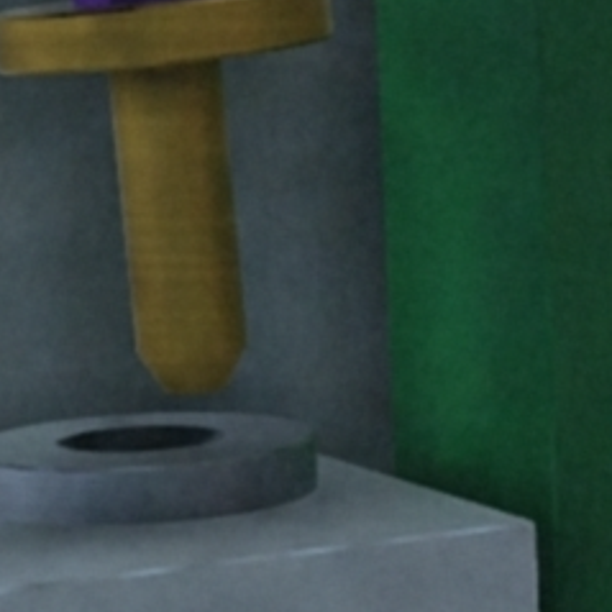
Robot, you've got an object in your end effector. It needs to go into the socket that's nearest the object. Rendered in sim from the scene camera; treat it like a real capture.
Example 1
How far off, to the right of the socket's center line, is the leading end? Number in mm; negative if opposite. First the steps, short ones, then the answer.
Leading end at [196, 387], socket at [139, 438]
Gap along the axis ≈ 4.3 mm
Pushed straight in, it lands at [199, 446]
Its miss has a component of 58.9 px to the right
Scale that way ≈ 13.67 px/mm
Offset = 58.9 / 13.67 = 4.3 mm
Final answer: 4.3

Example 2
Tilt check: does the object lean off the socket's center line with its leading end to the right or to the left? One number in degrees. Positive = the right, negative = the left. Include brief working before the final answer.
Leading end at [196, 387]
20 mm back along its center line: [168, 110]
If it were straight, that would be at [182, 108]
The difference has a component of 13.6 px to the left
At about 14.15 px/mm, that's 13.6 / 14.15 = 1.0 mm
Its top leans asin(1.0 / 20) = 3° that way, so its leading end points to the right
Final answer: 3

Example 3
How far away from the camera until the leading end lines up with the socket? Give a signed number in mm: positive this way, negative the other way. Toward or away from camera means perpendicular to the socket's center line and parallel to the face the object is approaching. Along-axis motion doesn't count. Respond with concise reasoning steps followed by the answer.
Leading end at [196, 387], socket at [139, 438]
Gap along the axis ≈ 4.3 mm
Pushed straight in, it lands at [199, 446]
Its miss has a component of 10.6 px nearer to the camera
Scale that way ≈ 2.12 px/mm
Offset = 10.6 / 2.12 = 5.0 mm
Final answer: 5.0

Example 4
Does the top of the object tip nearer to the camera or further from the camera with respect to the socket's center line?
Nearer

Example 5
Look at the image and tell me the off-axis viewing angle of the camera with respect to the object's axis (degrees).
79°

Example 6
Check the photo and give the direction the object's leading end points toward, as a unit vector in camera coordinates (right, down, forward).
[0.11, 0.98, 0.18]

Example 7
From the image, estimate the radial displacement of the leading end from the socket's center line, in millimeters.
6.6 mm
